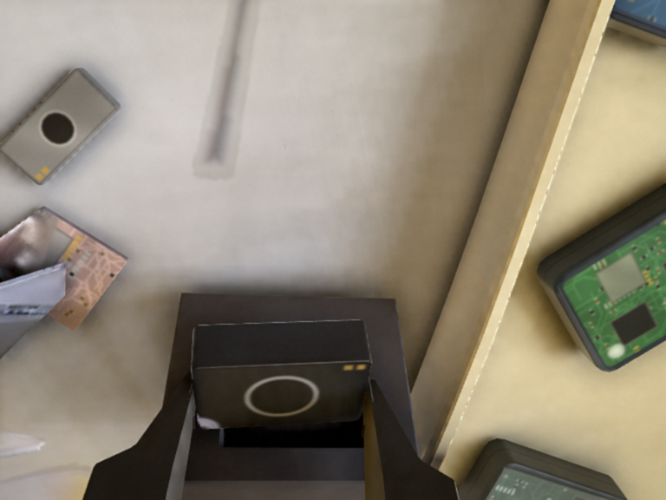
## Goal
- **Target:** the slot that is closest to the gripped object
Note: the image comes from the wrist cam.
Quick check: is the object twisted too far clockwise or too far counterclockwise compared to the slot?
counterclockwise
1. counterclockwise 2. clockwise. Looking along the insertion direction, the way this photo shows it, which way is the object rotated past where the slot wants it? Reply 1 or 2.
1
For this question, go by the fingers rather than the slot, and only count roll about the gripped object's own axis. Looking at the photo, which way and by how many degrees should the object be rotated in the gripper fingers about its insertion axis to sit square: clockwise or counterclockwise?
clockwise, 6°
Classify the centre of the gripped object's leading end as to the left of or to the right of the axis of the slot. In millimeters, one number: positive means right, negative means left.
-5
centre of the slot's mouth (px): (298, 425)
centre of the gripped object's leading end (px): (279, 404)
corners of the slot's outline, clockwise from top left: (222, 403), (373, 404), (377, 448), (218, 447)
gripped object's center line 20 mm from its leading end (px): (281, 353)
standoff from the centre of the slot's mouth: 8 mm
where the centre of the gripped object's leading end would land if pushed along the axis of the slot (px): (278, 422)
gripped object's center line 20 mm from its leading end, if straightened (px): (282, 351)
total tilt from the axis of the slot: 1°
